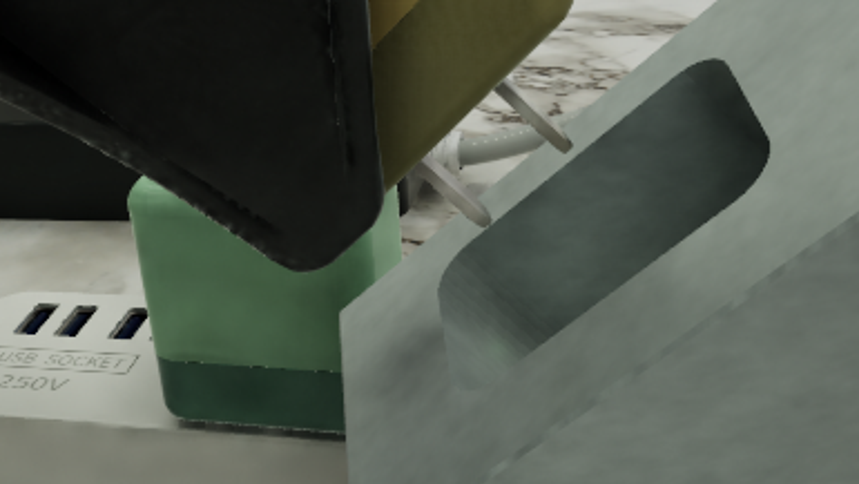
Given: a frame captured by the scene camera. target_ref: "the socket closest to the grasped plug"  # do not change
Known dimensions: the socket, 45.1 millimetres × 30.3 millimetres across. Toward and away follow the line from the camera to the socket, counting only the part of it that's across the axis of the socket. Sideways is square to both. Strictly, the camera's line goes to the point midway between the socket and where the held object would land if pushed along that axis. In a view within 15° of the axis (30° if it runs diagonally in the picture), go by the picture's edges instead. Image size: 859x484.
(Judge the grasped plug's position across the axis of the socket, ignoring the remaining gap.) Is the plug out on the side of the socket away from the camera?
Yes

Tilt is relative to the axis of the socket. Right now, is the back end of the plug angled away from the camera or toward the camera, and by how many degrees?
Away from the camera, 2 degrees

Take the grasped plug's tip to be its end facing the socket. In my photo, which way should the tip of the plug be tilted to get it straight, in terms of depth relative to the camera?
Away from the camera

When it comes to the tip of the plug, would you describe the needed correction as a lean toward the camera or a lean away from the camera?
Away

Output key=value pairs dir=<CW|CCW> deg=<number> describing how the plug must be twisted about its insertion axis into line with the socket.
dir=CW deg=7

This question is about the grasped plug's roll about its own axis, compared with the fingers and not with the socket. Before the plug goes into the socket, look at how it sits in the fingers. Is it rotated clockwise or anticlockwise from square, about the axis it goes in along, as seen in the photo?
It's rotated anticlockwise from square.

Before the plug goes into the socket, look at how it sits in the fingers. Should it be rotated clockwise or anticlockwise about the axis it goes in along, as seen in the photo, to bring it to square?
It should be rotated clockwise.
